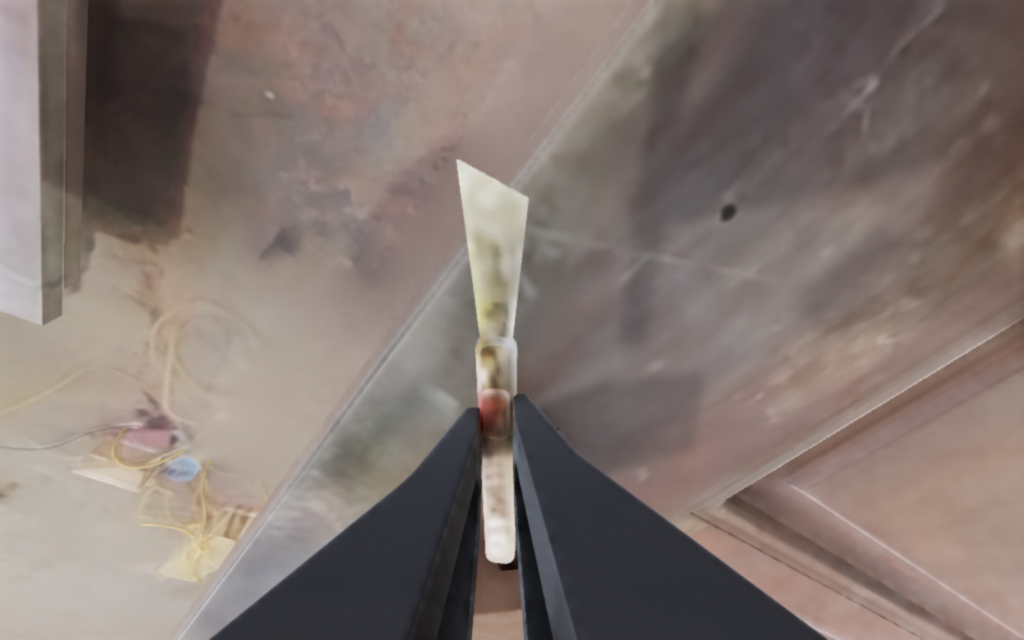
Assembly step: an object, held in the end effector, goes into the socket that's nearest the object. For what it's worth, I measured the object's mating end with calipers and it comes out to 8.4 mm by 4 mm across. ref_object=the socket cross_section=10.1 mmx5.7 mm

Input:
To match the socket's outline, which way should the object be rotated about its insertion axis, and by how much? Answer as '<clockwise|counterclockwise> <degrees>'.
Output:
counterclockwise 8
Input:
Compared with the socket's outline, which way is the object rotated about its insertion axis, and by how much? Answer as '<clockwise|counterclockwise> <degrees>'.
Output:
clockwise 8
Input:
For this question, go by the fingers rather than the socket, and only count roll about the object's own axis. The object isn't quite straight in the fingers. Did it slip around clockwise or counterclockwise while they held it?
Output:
It slipped around clockwise, 8 degrees.
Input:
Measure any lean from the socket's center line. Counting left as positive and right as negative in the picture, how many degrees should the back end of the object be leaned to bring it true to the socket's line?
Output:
8°
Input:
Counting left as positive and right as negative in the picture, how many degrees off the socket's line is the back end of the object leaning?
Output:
-8°
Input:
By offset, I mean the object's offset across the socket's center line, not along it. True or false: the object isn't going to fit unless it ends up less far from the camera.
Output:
False
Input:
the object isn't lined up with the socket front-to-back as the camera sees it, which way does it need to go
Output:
back, away from the camera
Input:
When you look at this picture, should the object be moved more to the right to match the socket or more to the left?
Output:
right
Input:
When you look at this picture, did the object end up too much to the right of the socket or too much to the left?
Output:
left
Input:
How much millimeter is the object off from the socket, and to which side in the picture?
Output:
4 mm to the left
